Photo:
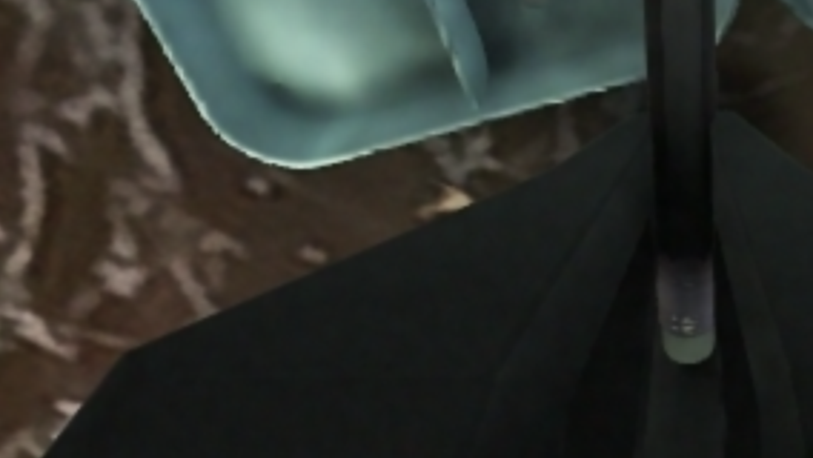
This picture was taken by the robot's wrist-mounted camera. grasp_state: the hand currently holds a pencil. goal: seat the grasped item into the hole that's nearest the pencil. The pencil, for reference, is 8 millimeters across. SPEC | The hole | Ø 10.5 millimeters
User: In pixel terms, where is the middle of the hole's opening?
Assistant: [706, 348]
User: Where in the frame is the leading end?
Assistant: [689, 347]
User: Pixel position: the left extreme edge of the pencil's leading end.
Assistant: [663, 352]
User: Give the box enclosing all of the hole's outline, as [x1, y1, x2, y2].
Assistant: [669, 321, 743, 378]
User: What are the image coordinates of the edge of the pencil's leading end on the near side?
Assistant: [694, 366]
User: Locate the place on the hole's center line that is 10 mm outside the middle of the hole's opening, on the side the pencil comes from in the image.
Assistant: [690, 294]
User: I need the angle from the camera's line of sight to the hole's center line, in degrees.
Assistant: 46 deg
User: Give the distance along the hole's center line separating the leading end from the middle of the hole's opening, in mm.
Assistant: 3.1 mm
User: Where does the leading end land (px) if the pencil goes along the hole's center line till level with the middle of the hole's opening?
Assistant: [694, 364]
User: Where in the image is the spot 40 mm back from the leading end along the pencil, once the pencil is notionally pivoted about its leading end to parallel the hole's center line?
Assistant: [612, 98]
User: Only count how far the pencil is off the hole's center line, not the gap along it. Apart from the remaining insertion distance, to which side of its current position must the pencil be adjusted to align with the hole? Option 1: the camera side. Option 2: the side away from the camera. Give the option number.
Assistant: 2
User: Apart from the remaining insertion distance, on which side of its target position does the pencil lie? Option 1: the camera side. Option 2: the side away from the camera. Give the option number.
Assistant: 1
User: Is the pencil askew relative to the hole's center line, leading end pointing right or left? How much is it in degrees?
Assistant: Left, 11 deg
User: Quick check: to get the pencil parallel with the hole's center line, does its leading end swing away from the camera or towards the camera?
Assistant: Towards
